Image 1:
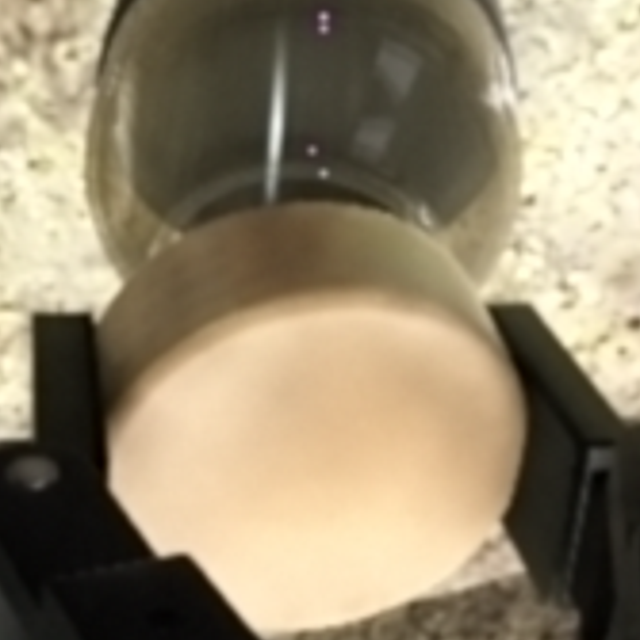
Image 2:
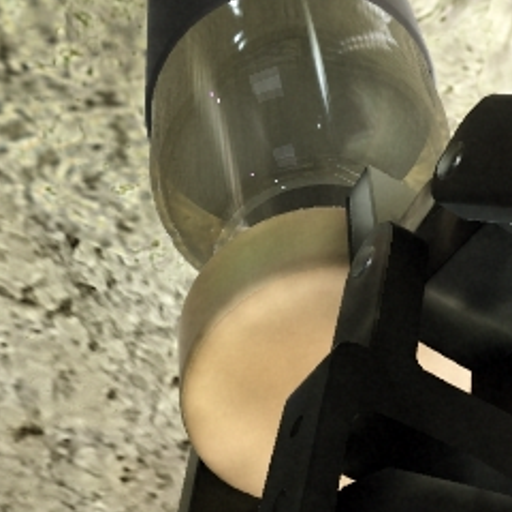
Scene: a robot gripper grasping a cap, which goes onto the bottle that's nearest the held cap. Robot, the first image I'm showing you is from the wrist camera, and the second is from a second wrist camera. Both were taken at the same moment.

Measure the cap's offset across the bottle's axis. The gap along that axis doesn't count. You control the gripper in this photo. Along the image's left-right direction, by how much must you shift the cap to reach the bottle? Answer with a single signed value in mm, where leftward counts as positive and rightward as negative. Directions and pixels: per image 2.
-2.5 mm
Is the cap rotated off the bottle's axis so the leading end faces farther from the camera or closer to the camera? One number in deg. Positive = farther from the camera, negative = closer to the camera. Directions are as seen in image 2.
11
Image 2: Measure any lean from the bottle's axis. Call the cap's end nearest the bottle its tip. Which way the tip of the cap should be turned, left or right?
It should be turned to the right.
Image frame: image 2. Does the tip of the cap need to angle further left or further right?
Further right
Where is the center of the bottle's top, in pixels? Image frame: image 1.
[296, 294]
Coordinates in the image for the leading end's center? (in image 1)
[286, 371]
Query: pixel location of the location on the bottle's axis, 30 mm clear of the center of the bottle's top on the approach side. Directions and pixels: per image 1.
[286, 447]
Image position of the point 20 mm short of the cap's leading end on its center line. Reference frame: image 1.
[313, 477]
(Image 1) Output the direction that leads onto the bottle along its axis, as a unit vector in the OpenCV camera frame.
[0.19, -0.57, 0.80]
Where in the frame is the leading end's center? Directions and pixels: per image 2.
[316, 327]
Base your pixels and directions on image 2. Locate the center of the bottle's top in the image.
[317, 260]
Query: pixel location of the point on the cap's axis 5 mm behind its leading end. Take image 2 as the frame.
[320, 343]
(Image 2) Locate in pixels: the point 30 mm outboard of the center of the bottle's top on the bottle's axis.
[337, 373]
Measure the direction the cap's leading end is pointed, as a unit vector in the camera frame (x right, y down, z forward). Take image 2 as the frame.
[-0.19, -0.50, 0.84]
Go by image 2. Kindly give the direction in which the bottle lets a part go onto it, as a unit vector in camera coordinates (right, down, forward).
[-0.15, -0.67, 0.73]
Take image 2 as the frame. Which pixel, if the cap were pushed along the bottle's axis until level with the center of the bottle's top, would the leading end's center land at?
[304, 258]
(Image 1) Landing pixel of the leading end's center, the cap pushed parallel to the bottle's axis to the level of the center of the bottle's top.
[292, 278]
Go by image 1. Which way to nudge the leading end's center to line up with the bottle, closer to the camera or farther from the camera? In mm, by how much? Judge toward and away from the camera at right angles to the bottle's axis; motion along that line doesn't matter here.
farther, 2.6 mm
